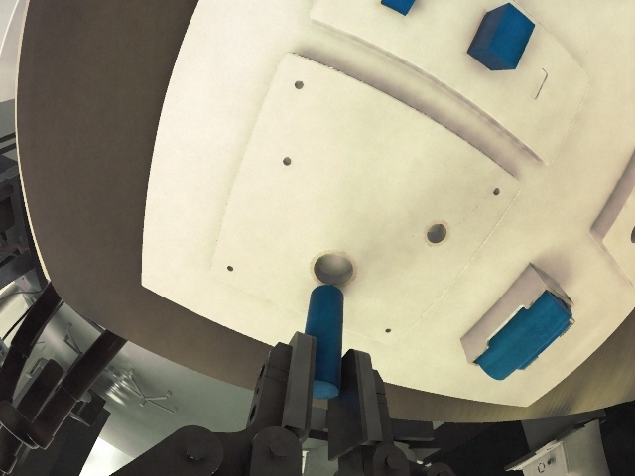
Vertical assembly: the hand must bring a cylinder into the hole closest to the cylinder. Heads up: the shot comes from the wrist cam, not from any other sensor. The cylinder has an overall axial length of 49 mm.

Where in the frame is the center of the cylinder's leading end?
(327, 296)
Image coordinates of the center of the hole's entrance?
(333, 270)
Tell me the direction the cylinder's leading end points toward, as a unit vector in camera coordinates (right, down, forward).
[0.09, -0.51, 0.85]
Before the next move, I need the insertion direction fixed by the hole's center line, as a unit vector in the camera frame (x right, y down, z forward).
[0.10, -0.49, 0.87]
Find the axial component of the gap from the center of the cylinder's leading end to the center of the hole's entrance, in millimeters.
5.7
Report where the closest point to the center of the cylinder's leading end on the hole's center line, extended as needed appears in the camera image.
(332, 277)
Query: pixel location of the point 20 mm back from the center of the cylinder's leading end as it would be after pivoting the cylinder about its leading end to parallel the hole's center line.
(323, 328)
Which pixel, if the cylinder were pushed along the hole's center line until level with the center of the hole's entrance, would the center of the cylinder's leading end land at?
(328, 289)
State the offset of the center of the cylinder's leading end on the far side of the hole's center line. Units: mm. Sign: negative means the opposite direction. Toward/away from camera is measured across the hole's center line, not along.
+11.6
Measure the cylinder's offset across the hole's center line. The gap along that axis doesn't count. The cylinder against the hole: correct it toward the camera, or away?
toward the camera
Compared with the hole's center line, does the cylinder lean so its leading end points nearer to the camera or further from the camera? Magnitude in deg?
2 degrees nearer
